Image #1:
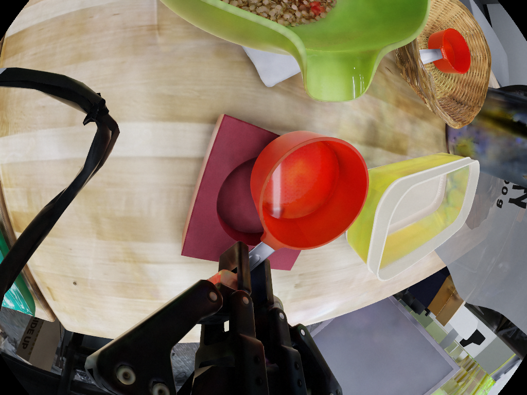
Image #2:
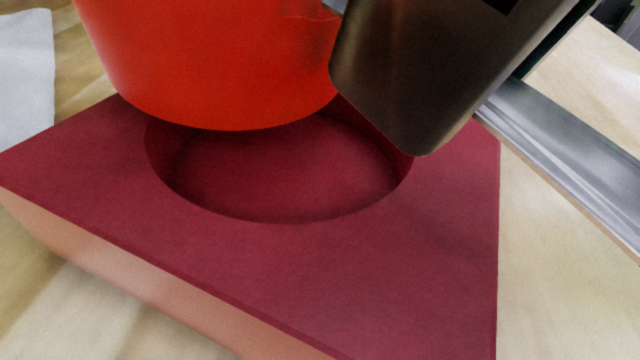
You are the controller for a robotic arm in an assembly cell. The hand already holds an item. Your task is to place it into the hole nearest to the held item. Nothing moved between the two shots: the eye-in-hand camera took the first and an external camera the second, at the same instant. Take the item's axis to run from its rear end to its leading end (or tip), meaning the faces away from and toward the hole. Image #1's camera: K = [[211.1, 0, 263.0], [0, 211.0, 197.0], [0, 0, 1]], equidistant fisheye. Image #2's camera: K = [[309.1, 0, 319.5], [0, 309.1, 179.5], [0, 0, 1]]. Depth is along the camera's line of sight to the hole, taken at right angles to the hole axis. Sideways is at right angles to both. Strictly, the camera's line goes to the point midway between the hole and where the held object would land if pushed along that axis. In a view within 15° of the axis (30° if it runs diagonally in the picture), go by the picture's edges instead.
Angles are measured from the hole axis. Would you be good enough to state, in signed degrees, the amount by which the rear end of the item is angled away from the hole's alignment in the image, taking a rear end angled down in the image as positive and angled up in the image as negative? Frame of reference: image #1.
+4°
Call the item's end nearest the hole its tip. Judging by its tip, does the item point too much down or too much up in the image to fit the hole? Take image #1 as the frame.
up
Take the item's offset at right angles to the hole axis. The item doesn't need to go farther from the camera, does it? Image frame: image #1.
No, it doesn't.
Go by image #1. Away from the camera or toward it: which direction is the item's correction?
Toward the camera.
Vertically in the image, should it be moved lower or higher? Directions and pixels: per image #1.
Lower
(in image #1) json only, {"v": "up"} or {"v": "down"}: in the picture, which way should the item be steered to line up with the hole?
{"v": "down"}
